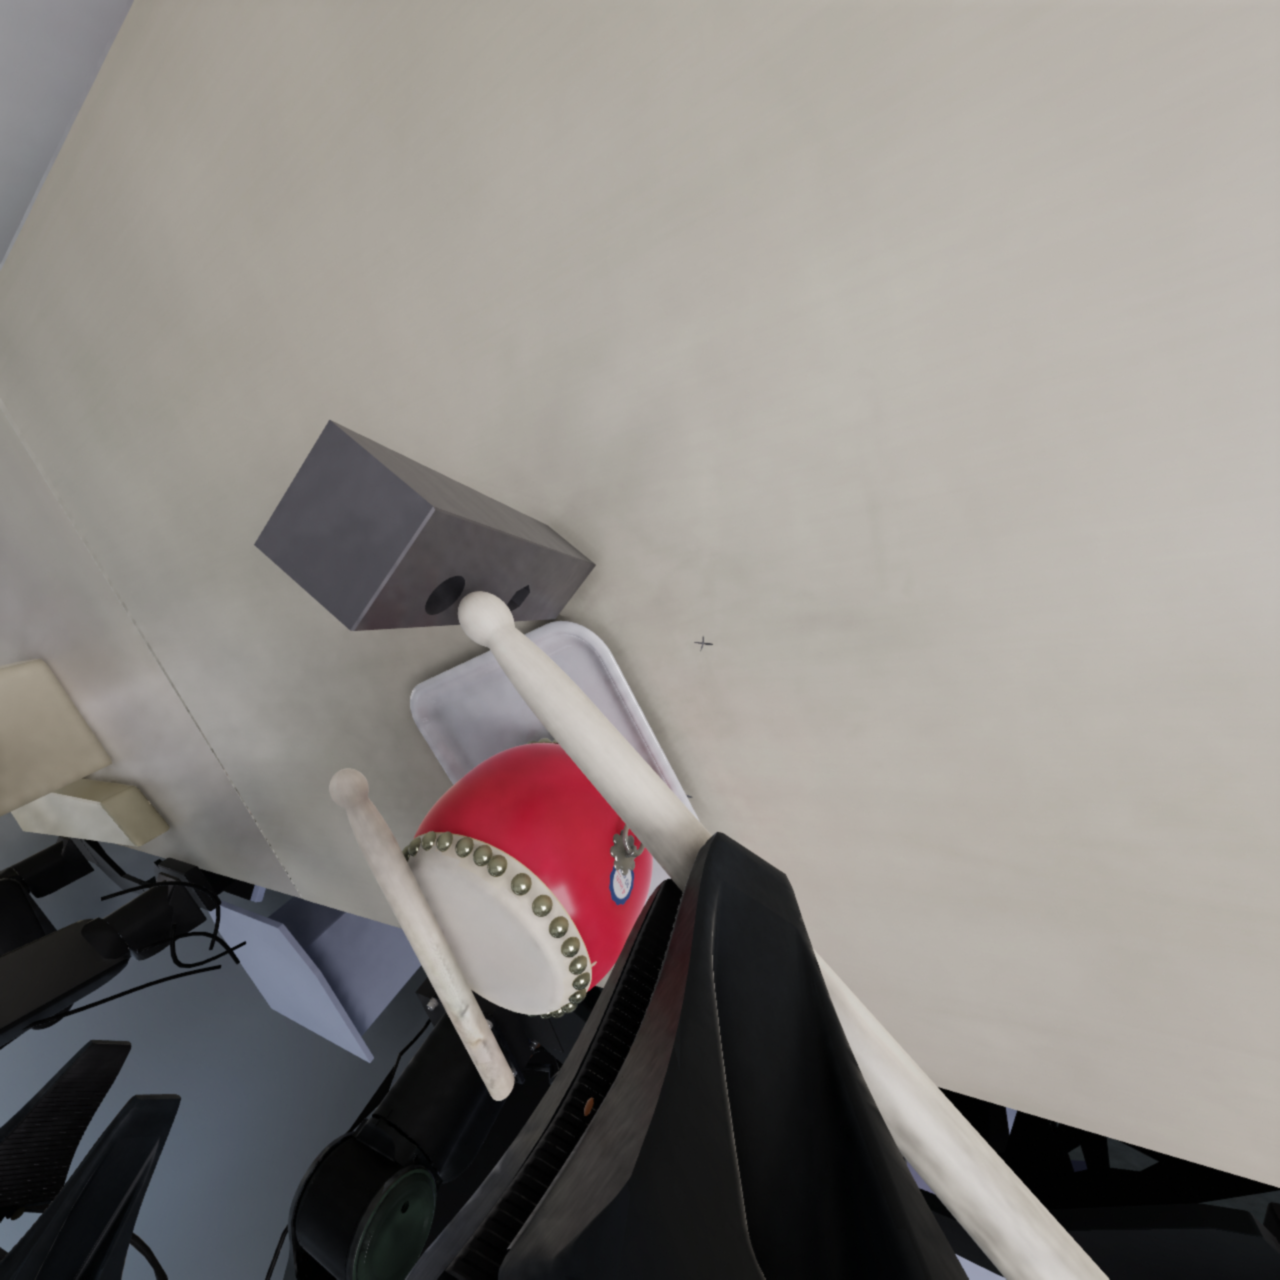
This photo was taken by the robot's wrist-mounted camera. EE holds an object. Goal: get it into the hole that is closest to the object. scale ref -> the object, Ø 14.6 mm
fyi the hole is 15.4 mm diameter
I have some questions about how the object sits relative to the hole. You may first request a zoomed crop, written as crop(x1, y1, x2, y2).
crop(370, 520, 580, 730)
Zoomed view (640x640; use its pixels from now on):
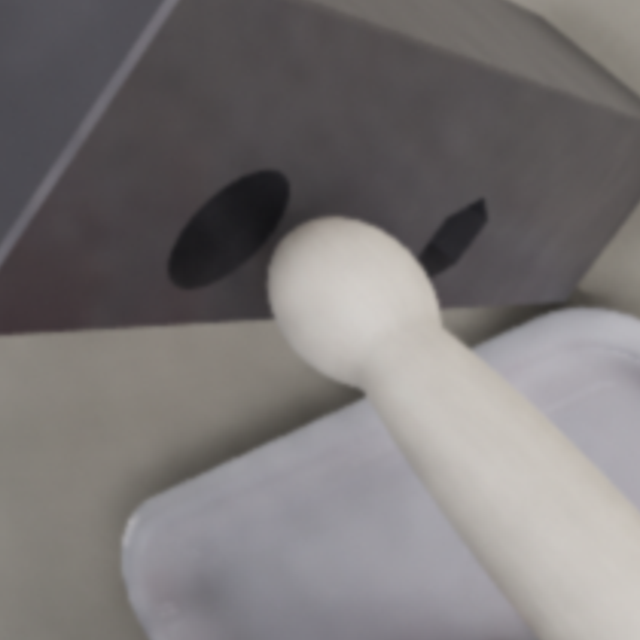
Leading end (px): (298, 238)
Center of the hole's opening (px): (230, 230)
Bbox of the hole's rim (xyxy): [167, 170, 289, 289]
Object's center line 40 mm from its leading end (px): (541, 518)
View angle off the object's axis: 56 degrees
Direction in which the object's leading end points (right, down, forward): [-0.67, -0.68, 0.29]
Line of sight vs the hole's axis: 64 degrees
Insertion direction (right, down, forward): [-0.77, -0.63, 0.09]
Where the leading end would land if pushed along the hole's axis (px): (256, 202)

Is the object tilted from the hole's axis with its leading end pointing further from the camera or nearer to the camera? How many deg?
Further, 11 degrees

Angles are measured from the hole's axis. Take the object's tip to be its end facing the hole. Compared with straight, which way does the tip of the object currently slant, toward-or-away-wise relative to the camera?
Away from the camera

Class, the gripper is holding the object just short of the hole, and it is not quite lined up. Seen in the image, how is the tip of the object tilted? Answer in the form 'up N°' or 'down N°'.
up 7°

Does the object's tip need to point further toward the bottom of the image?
Yes
